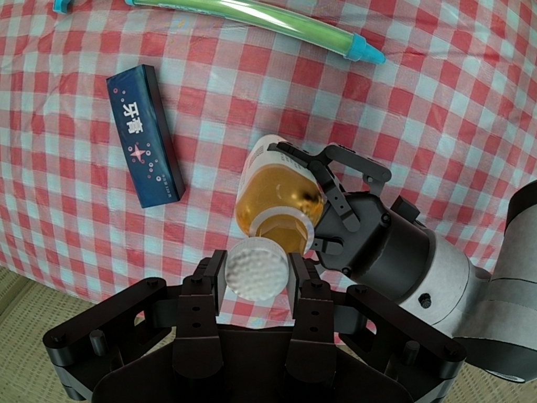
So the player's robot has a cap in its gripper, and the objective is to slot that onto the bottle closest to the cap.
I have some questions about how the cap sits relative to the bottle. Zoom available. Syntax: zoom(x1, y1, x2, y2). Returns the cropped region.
zoom(180, 180, 330, 330)
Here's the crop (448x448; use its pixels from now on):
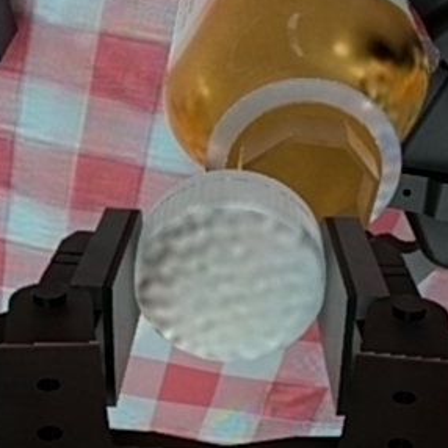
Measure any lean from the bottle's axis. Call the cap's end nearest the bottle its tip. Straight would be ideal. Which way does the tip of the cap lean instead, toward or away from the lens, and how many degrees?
Away from the lens, 8°
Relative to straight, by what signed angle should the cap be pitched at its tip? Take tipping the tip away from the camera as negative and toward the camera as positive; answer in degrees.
+8°
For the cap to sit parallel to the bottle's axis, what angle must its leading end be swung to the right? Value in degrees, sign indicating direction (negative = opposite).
1
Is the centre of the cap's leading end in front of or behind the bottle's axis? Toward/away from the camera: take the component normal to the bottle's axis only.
Behind
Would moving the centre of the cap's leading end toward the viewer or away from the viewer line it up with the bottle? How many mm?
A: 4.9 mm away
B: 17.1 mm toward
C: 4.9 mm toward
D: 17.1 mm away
C
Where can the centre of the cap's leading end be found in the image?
(230, 251)
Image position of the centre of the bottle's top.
(306, 198)
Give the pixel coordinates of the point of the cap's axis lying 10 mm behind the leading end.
(229, 279)
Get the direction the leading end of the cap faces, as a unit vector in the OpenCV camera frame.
[-0.02, -0.30, 0.95]
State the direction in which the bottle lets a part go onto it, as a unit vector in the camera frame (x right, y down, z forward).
[-0.01, -0.42, 0.91]
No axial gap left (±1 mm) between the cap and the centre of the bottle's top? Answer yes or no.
No
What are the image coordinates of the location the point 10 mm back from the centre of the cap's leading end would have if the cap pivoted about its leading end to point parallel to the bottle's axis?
(229, 284)
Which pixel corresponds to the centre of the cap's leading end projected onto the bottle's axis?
(309, 229)
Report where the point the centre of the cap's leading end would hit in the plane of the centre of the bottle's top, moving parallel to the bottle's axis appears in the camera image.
(232, 220)
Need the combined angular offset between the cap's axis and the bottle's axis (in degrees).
8°
